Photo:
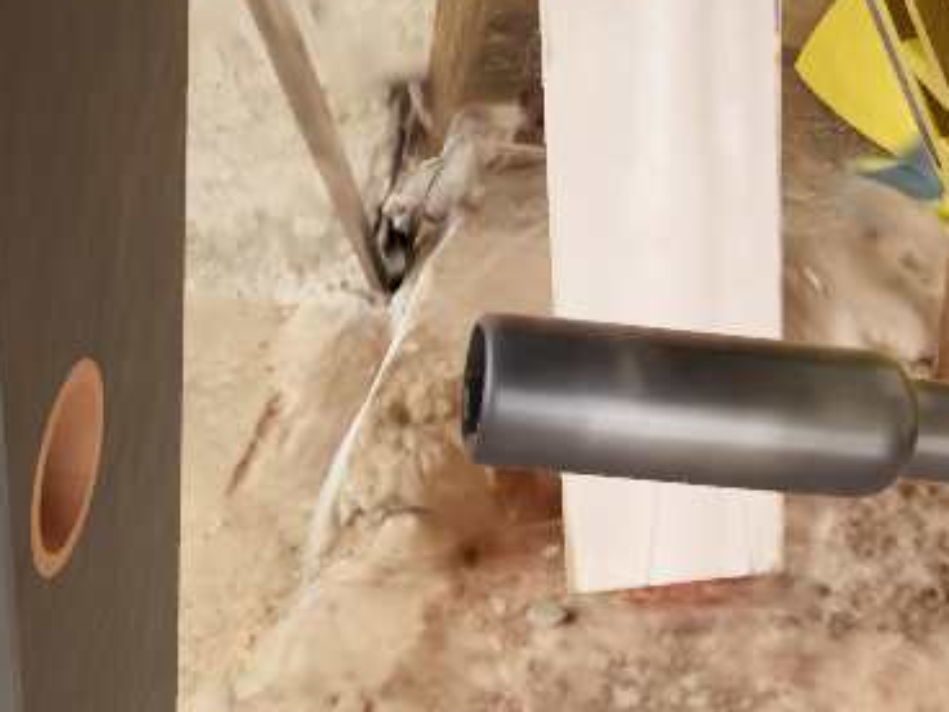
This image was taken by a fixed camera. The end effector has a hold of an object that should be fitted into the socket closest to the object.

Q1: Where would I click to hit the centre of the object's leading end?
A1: [471, 387]
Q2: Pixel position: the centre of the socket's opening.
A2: [69, 467]
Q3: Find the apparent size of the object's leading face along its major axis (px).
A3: 156
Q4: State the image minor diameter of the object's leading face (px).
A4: 27
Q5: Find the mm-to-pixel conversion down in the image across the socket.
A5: 11.3
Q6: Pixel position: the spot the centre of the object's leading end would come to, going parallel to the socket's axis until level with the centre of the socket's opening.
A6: [104, 323]
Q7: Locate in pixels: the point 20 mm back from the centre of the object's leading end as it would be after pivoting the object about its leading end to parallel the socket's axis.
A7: [695, 426]
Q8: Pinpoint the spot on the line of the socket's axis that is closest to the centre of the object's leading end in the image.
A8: [444, 535]
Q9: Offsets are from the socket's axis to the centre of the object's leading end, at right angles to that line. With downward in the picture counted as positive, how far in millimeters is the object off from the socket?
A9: -13.2 mm
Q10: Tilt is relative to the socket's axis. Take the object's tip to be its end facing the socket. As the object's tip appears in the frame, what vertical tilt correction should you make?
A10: Tip tilted up
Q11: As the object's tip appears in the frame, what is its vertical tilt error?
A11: Tip tilted down
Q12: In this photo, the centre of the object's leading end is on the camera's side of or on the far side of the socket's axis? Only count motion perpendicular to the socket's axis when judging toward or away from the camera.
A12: far side
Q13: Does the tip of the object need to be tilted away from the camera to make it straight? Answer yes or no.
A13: yes
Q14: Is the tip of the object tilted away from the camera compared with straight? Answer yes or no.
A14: no
